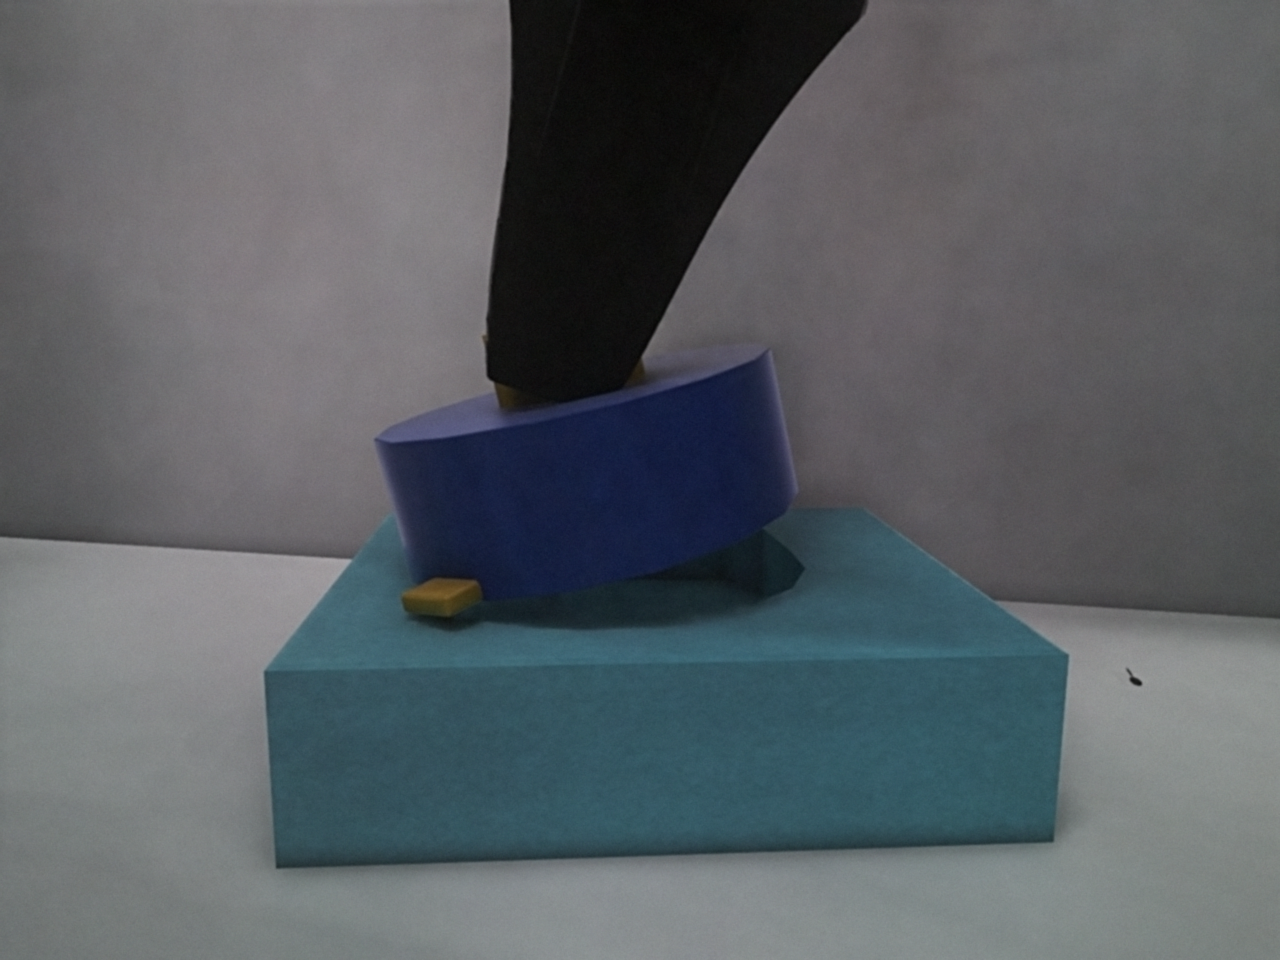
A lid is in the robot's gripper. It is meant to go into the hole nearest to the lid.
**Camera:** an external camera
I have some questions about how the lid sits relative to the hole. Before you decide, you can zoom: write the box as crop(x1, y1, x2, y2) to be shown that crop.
crop(310, 110, 1040, 840)
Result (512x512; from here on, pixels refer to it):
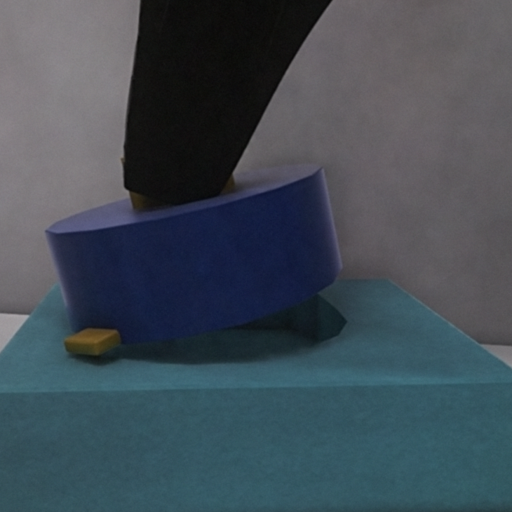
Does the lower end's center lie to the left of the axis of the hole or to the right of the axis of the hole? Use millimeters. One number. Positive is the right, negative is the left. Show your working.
Lower end at (207, 293), hole at (213, 316)
Gap along the axis ≈ 8.4 mm
Pushed straight in, it lands at (207, 324)
Its miss has a component of 6.1 px to the left
Scale that way ≈ 3.69 px/mm
Offset = 6.1 / 3.69 = 1.7 mm
Final answer: -1.7
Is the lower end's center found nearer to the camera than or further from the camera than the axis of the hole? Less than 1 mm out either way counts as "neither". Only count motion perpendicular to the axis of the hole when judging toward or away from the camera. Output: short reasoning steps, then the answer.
Lower end at (207, 293), hole at (213, 316)
Gap along the axis ≈ 8.4 mm
Pushed straight in, it lands at (207, 324)
Its miss has a component of 7.9 px nearer to the camera
Scale that way ≈ 0.96 px/mm
Offset = 7.9 / 0.96 = 8.2 mm
Final answer: Nearer
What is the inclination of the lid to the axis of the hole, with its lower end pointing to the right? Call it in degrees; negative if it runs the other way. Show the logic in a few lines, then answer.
Lower end at (207, 293)
20 mm back along its center line: (190, 220)
If it were straight, that would be at (207, 218)
The difference has a component of 17.2 px to the left
At about 3.88 px/mm, that's 17.2 / 3.88 = 4.4 mm
Its top leans asin(4.4 / 20) = 13° that way, so its lower end points to the right
Final answer: 13
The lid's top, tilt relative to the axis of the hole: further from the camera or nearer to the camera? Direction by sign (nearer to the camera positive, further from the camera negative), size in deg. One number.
1
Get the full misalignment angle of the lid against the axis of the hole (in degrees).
13°
